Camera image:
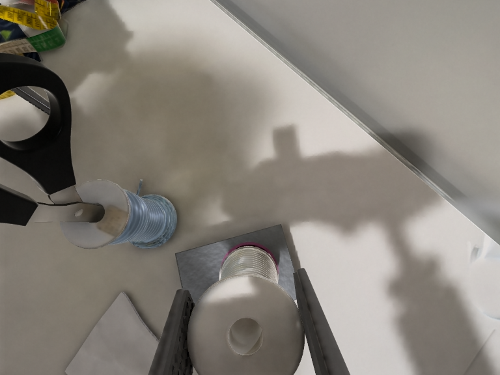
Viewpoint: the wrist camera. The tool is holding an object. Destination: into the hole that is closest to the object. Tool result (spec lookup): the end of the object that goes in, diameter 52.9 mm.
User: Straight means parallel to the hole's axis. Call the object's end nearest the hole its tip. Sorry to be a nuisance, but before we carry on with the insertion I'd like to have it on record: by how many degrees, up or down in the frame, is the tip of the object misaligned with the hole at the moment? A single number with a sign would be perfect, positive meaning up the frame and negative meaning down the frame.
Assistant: +5°
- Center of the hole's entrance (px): (249, 272)
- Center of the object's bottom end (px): (248, 276)
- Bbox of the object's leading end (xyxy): [219, 246, 278, 306]
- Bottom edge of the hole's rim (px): (249, 300)
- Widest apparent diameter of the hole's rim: 56 px
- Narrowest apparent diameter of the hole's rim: 53 px
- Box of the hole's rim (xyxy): [222, 244, 276, 300]
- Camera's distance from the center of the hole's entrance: 25.0 cm
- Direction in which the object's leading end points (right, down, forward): [0.01, 0.12, 0.99]
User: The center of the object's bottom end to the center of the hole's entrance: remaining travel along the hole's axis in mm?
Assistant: Unclear when looking along the axis: roughly 6 to 32 mm. A look from the side would help.
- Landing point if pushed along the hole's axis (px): (248, 271)
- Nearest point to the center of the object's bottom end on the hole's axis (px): (249, 276)
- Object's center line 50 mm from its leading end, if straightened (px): (248, 288)
